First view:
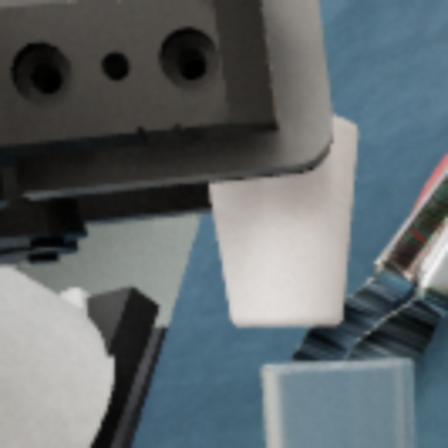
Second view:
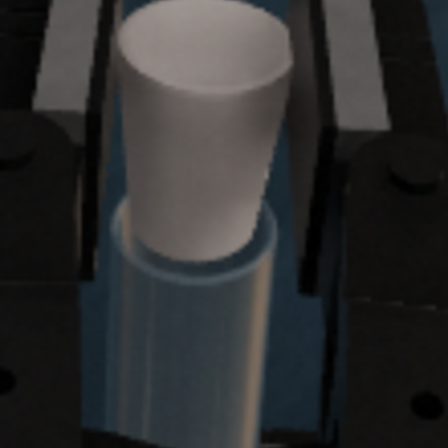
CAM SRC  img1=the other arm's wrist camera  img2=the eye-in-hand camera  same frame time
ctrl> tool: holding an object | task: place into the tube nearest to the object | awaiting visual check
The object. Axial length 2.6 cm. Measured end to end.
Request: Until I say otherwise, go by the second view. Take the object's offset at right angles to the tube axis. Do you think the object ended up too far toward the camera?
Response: Yes

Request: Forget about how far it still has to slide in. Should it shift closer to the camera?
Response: No

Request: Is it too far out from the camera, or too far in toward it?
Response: Too far in toward the camera, 6.6 mm.
